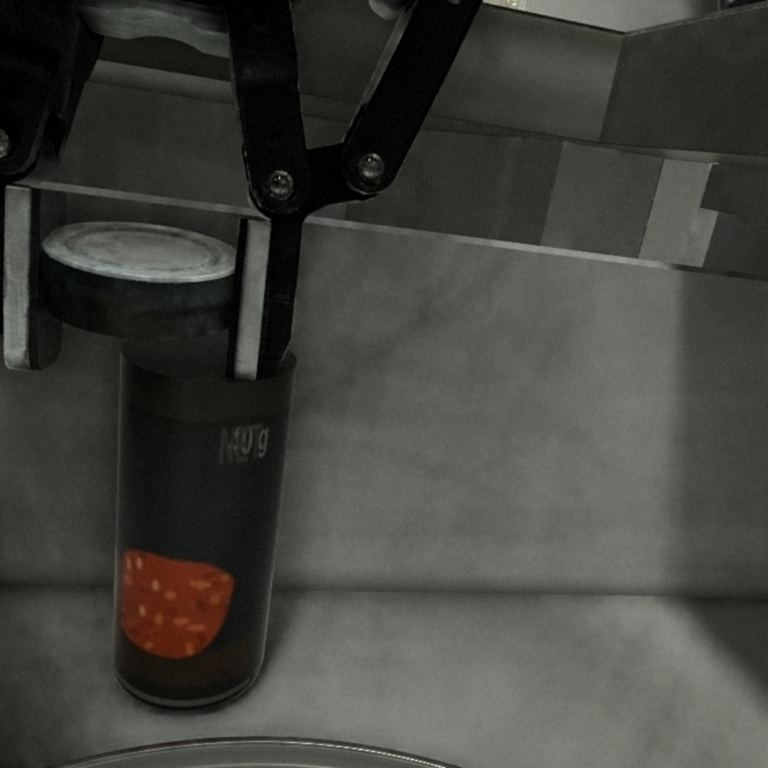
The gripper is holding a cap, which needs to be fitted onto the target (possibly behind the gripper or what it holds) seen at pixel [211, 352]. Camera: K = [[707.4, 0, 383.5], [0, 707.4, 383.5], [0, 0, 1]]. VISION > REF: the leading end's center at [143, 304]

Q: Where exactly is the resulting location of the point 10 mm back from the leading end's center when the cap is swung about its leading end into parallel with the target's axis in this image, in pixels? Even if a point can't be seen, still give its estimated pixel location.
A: [145, 259]
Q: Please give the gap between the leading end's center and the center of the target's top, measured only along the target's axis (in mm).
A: 11 mm
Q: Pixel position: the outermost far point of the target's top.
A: [209, 327]
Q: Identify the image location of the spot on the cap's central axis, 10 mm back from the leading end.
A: [145, 260]
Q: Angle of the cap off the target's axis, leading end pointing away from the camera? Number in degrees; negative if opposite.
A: 5.2
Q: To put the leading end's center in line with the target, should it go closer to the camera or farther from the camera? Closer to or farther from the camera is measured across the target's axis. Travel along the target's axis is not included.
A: Farther
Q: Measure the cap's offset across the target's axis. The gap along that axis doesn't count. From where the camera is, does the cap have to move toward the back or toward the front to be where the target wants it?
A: back
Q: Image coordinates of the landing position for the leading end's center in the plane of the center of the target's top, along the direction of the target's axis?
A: [142, 352]
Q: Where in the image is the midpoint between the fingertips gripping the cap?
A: [139, 379]
